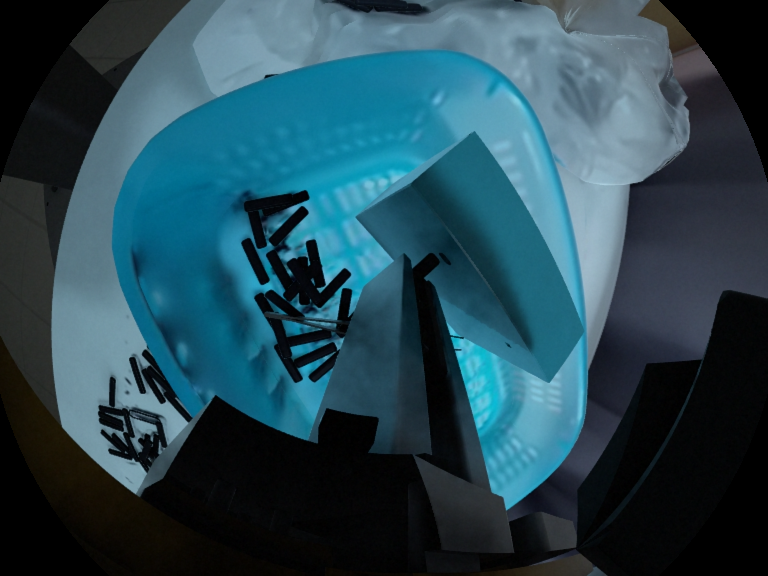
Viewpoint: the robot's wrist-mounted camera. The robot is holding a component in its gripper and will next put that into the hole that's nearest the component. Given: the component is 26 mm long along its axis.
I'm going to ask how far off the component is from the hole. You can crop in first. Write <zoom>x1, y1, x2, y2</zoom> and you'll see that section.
<zoom>380, 190, 480, 290</zoom>
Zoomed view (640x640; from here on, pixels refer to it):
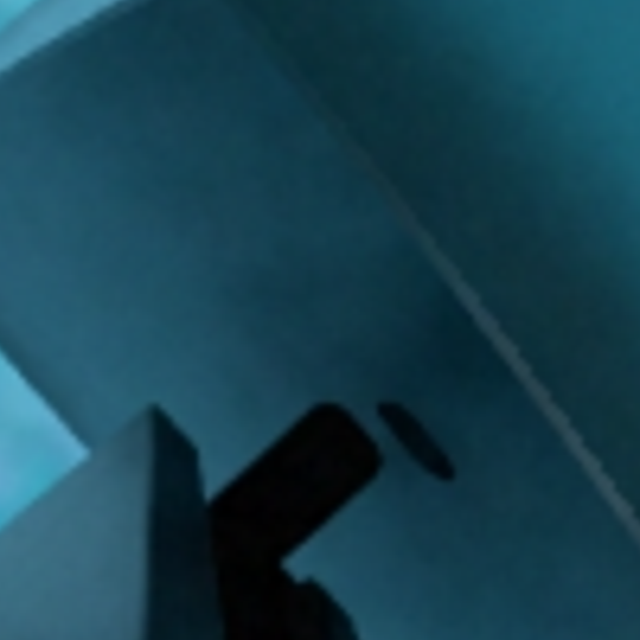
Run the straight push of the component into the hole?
No. Swing the component's rear end 4° to the right and 15° toward the viewer, pivoting on its leading end. Move the component 2.8 mm to the right. Then guide it straight in.
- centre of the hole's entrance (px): (416, 441)
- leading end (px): (361, 426)
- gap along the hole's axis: 1.5 mm
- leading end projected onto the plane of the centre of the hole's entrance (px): (379, 407)
